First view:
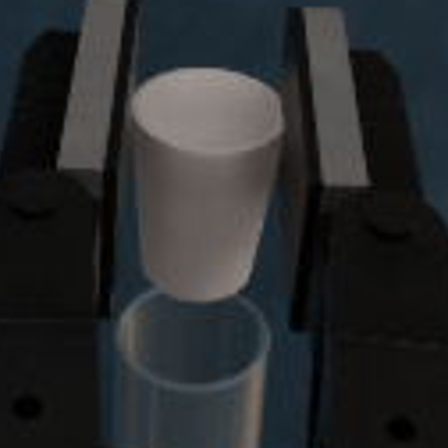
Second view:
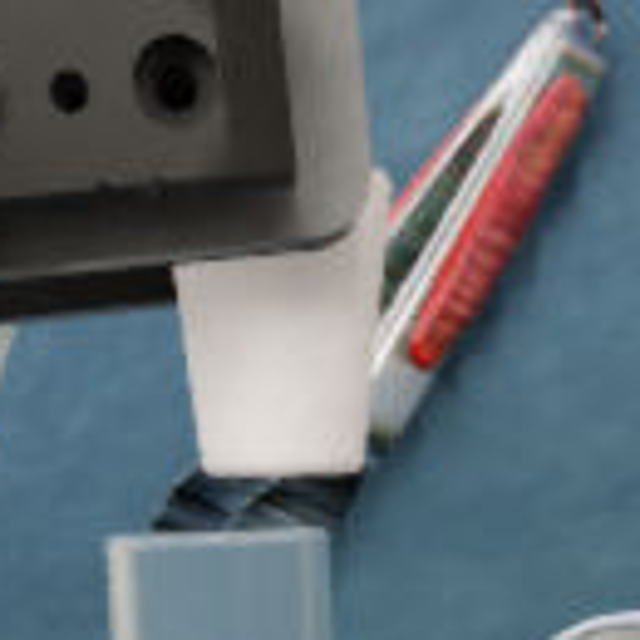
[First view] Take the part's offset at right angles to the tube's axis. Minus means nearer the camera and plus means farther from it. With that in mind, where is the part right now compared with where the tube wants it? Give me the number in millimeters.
+7 mm
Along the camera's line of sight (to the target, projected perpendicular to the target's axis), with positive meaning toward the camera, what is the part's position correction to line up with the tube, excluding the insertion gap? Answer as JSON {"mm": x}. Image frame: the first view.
{"mm": 7}
